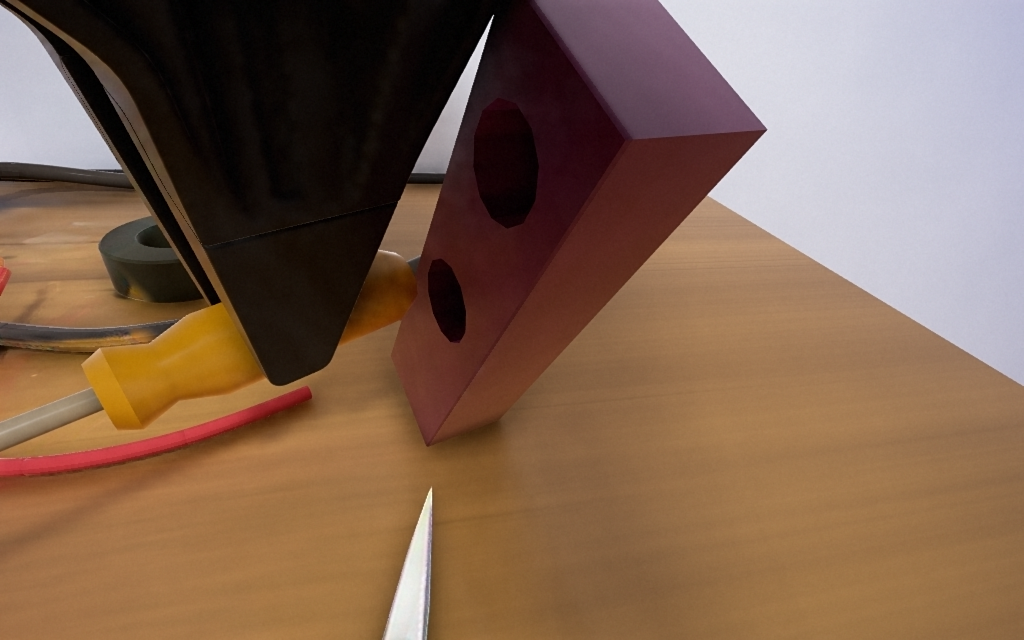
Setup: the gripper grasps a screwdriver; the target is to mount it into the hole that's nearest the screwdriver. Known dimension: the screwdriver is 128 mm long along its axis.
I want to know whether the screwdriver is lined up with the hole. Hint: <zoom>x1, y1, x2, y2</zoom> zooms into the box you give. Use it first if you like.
<zoom>20, 70, 550, 600</zoom>
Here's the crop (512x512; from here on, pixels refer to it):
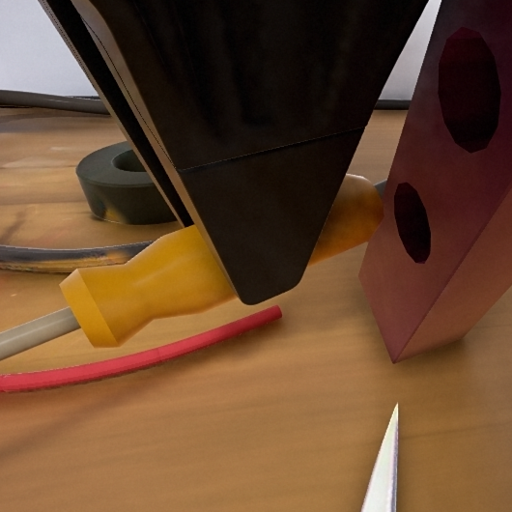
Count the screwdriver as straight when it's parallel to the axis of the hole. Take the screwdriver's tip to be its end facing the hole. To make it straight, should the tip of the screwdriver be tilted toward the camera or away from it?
The tip should be tilted 9.3° toward the camera.
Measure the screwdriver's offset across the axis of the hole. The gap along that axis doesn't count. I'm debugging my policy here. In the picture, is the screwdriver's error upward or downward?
Upward
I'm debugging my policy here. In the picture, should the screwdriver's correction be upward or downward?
Downward
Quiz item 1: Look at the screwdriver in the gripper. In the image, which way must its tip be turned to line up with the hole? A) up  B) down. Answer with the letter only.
B
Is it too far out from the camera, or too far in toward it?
Too far out from the camera, 8.6 mm.
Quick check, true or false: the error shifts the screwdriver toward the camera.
False
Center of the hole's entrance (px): (411, 223)
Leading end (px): (372, 199)
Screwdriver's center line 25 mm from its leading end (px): (270, 239)
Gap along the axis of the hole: 4.8 mm
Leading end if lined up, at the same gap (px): (391, 227)
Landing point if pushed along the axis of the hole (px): (391, 196)
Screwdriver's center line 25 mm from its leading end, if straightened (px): (259, 221)
